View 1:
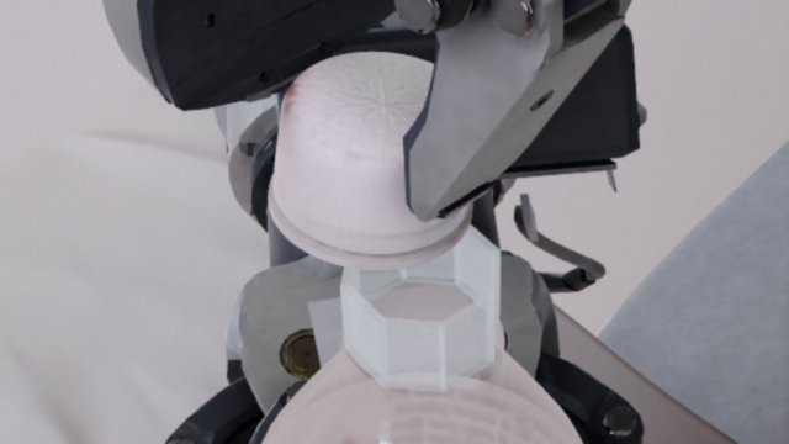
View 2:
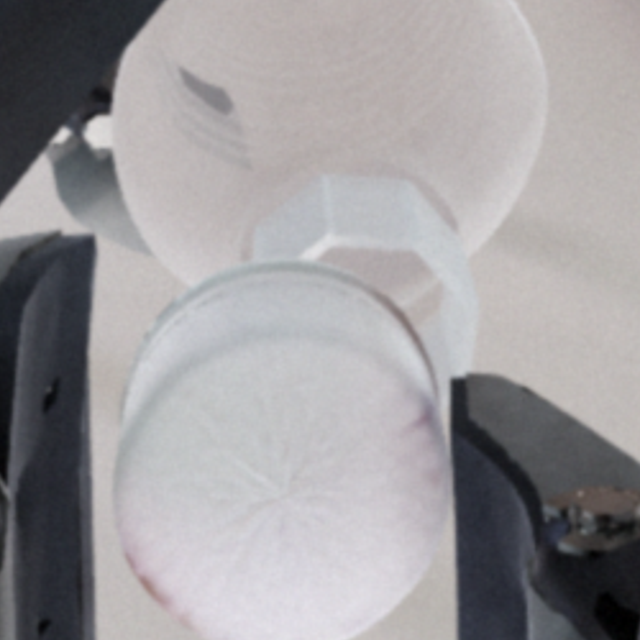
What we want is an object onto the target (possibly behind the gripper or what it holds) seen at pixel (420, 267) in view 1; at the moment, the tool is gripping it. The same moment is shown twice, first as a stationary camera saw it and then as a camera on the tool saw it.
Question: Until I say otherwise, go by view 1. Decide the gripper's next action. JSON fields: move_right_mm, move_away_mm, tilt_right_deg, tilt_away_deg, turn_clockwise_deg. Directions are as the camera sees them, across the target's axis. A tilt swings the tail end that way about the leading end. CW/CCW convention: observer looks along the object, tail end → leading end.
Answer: {"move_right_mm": 7.8, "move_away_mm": -5.6, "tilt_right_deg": -6, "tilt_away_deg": -6, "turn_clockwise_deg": 0}
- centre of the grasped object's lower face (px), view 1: (370, 202)
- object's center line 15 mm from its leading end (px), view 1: (377, 129)
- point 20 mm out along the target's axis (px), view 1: (418, 181)
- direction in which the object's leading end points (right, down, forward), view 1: [-0.08, 0.76, 0.64]
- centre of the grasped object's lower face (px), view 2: (280, 413)
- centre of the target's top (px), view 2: (362, 343)
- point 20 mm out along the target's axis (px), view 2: (376, 447)
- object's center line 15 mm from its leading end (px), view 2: (282, 480)
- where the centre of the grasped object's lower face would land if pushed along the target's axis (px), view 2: (279, 362)
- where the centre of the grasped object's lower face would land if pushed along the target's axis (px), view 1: (372, 244)
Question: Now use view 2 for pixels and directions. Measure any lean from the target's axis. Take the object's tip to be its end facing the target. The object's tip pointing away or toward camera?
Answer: away
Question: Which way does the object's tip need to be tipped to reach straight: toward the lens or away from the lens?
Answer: Toward the lens, by 8°.
